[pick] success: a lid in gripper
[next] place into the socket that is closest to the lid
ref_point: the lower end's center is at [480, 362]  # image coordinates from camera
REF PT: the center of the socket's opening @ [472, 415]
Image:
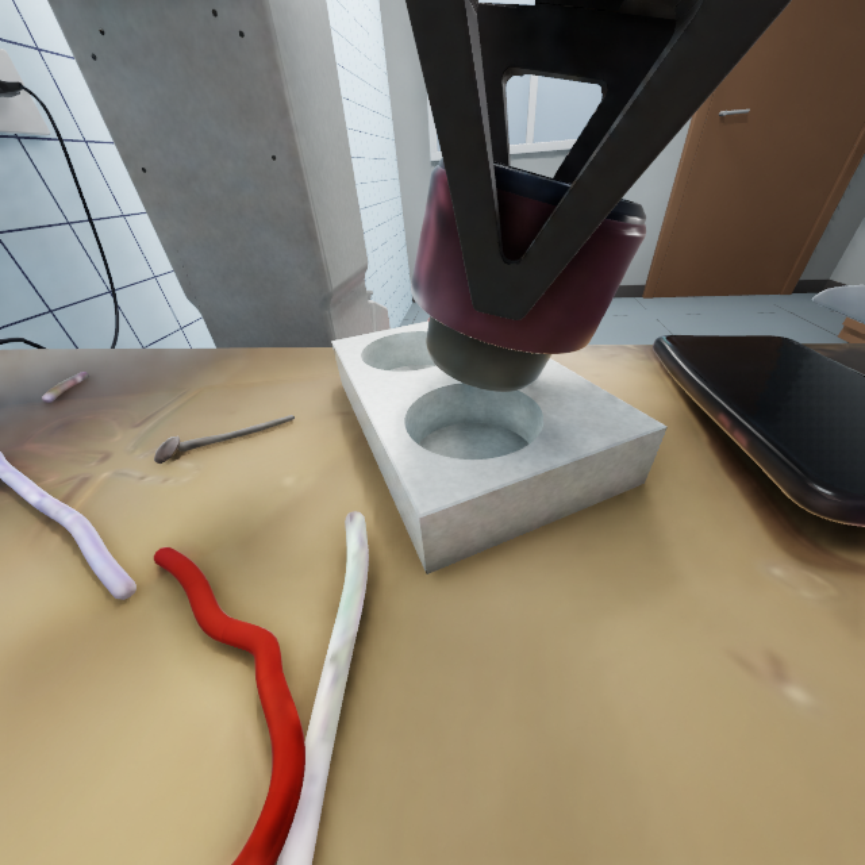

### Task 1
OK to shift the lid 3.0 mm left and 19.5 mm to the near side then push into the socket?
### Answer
Not yet. Tilt the lid's tail end 16° left and 2° to the far side, pivoting on its lower end. Then make that move, and slide it straight in.
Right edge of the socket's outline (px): [543, 415]
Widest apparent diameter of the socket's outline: 139 px
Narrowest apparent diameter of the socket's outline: 77 px
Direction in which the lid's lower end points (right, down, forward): [-0.21, 0.74, 0.63]
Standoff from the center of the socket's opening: 13.9 mm
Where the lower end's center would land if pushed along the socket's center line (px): [480, 390]
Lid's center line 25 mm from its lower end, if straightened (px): [481, 301]
